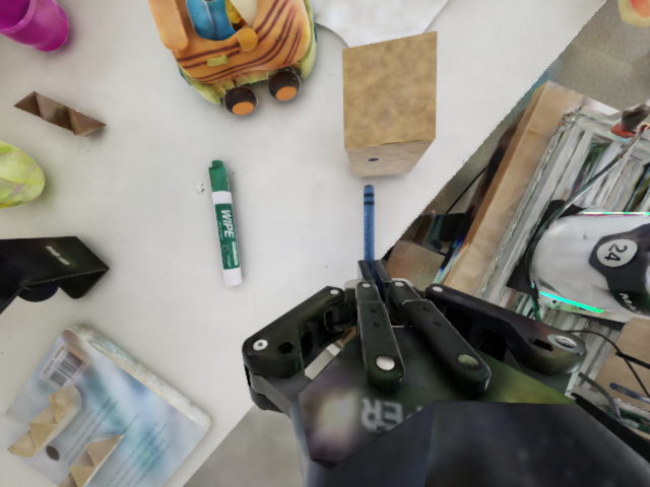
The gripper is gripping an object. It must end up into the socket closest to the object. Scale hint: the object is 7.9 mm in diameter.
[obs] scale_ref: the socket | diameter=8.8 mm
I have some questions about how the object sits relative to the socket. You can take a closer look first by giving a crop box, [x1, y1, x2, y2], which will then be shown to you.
[320, 140, 430, 250]
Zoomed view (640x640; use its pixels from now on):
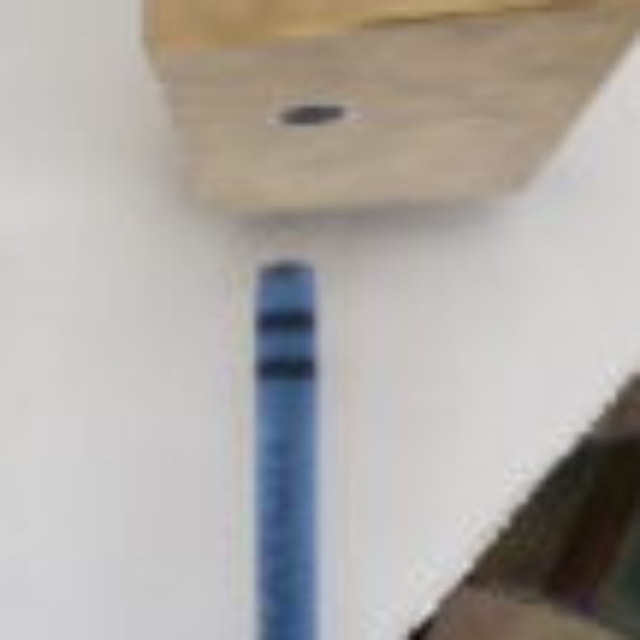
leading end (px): (285, 267)
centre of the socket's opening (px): (312, 115)
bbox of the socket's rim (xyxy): [276, 105, 348, 125]
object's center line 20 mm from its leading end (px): (286, 425)
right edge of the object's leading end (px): (315, 265)
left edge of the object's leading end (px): (255, 269)
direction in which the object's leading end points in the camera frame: [-0.01, -1.00, -0.03]
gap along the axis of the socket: 18 mm
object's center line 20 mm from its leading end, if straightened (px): (287, 426)
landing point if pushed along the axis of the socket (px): (284, 117)

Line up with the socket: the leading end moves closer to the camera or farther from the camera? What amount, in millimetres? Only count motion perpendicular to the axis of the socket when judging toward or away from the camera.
Can't tell exactly from this view: probably between 9 mm closer and 3 mm farther. I'd look again from closer, or from another side.

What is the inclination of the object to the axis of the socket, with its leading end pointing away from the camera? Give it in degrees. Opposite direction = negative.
4
